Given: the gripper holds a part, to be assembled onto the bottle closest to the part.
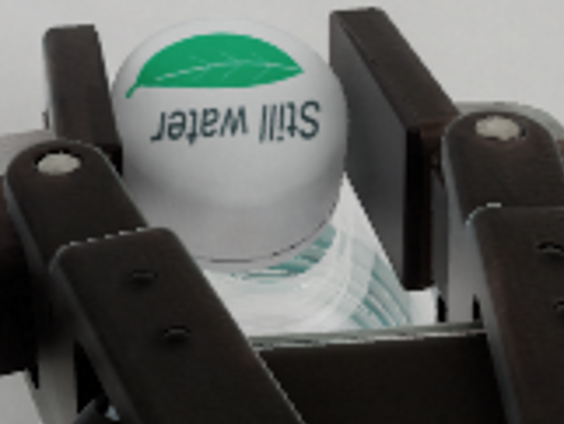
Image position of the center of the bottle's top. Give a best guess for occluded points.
(263, 207)
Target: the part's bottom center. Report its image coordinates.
(221, 171)
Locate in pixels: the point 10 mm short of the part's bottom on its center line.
(225, 128)
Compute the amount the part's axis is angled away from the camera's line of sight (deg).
35
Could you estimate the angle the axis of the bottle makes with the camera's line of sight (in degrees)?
19
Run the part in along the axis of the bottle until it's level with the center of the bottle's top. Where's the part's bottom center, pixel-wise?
(224, 195)
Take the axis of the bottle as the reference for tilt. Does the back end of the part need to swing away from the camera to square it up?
No
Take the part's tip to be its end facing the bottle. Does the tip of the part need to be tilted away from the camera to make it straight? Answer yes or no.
yes
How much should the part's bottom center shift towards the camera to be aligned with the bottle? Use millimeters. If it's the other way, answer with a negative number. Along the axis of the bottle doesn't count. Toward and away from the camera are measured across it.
2
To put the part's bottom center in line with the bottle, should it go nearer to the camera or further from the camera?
Nearer
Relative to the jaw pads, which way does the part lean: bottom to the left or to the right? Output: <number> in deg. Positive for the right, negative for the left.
0
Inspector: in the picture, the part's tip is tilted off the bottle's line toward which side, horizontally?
Left
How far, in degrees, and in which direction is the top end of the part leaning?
7° to the right
